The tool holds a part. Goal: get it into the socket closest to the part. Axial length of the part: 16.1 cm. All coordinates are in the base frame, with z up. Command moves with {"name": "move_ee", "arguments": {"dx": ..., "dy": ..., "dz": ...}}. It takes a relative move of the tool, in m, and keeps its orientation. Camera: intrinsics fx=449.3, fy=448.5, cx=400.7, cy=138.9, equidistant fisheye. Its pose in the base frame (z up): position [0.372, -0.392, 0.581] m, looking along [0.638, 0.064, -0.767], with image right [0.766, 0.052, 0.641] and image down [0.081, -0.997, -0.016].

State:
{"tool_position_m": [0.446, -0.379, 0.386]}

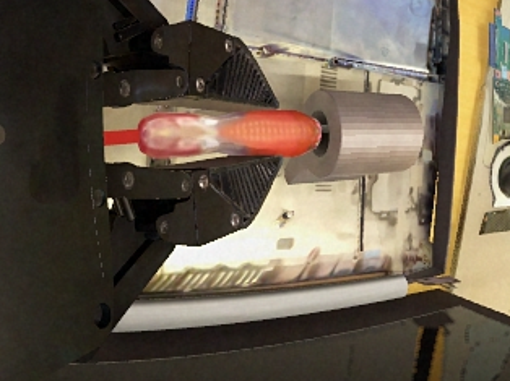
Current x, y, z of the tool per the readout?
[0.446, -0.379, 0.386]
